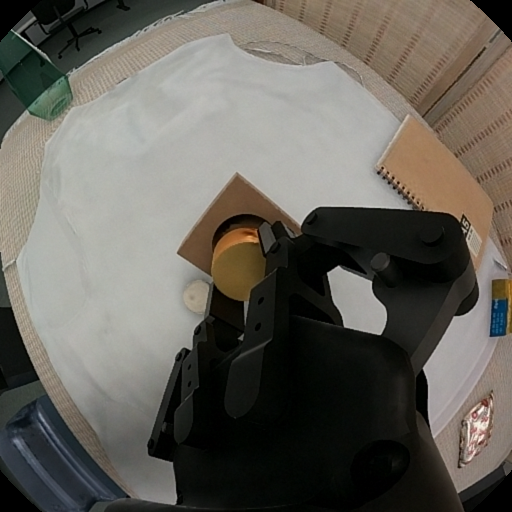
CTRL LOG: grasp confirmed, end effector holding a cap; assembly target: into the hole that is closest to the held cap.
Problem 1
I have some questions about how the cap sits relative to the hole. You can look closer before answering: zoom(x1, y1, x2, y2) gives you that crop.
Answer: zoom(190, 190, 310, 310)
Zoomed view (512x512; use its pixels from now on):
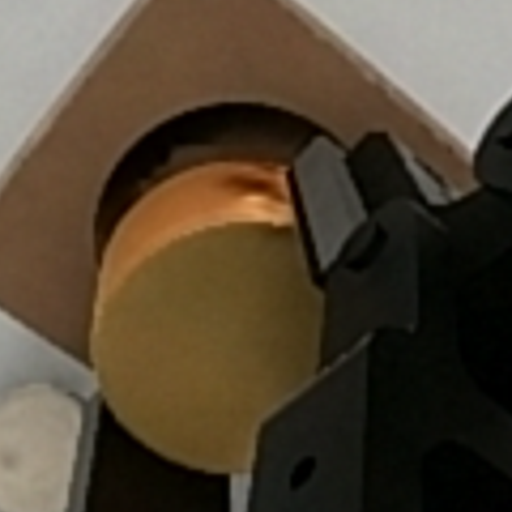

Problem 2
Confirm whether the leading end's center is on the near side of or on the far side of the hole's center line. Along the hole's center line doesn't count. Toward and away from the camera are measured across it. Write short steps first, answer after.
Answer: Leading end at (239, 292), hole at (236, 240)
Gap along the axis ≈ 2.1 mm
Pushed straight in, it lands at (238, 285)
Its miss has a component of 45.2 px to the far side
Scale that way ≈ 6.21 px/mm
Offset = 45.2 / 6.21 = 7.3 mm
Answer: far side
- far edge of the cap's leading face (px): (253, 407)
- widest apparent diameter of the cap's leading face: 277 px
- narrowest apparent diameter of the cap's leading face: 247 px
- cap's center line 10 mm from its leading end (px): (242, 325)
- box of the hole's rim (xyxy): [94, 103, 377, 363]
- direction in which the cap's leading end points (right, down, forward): [-0.09, -0.44, 0.89]
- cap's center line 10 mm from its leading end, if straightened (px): (242, 325)
